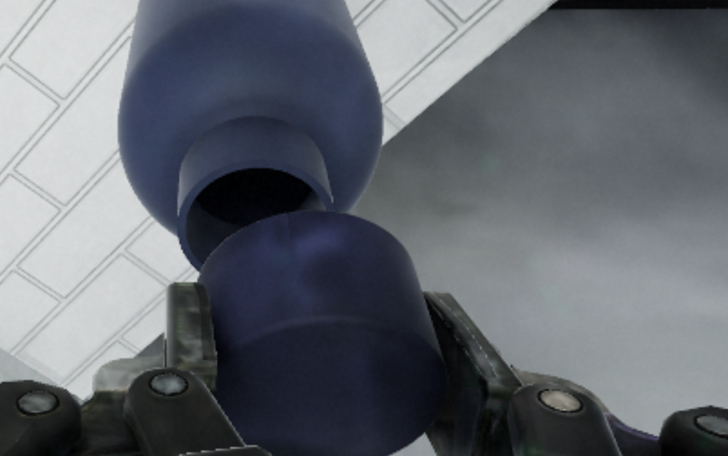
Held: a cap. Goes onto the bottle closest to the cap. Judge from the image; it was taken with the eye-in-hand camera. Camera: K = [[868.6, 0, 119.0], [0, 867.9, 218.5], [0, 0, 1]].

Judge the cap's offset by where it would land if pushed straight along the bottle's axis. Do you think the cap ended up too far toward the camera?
Yes

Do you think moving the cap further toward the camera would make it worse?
Yes

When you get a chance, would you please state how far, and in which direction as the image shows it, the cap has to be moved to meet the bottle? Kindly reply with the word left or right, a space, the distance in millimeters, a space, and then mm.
left 8.3 mm

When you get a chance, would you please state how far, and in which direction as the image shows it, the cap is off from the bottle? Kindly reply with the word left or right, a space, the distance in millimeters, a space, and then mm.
right 8.3 mm

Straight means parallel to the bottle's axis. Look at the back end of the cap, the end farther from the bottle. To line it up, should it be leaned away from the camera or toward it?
Toward it

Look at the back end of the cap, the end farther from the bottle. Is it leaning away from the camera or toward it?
Away

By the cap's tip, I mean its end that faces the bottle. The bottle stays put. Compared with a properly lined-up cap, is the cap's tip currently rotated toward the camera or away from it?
The tip is rotated 7° toward the camera.
